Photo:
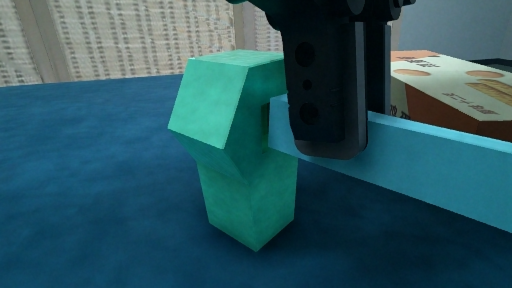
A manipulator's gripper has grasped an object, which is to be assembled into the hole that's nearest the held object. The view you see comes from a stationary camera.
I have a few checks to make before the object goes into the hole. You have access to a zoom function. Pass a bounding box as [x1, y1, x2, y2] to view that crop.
[220, 0, 500, 280]
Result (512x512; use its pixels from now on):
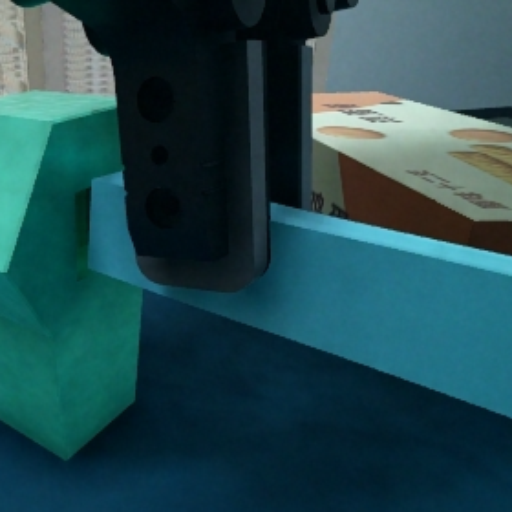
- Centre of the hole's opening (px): [101, 226]
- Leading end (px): [114, 216]
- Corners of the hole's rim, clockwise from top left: [74, 193], [125, 173], [124, 255], [77, 281]
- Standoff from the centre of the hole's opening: 4.2 mm
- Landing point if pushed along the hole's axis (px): [98, 212]
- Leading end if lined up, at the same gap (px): [117, 231]
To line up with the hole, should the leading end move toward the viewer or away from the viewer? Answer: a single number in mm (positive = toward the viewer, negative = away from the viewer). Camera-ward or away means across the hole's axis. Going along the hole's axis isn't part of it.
-2.5
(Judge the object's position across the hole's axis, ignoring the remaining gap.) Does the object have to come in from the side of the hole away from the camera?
No
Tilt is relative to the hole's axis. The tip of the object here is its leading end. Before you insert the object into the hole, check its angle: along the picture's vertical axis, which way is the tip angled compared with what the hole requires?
Up
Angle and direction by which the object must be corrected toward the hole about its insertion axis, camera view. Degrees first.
4° counterclockwise
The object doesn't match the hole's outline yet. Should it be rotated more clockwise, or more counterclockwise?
It should be rotated more counterclockwise.
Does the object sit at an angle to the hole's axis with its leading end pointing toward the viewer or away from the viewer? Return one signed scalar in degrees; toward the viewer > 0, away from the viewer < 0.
0
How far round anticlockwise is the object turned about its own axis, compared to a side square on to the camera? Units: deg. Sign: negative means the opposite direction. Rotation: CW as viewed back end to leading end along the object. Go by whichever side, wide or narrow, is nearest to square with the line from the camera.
22
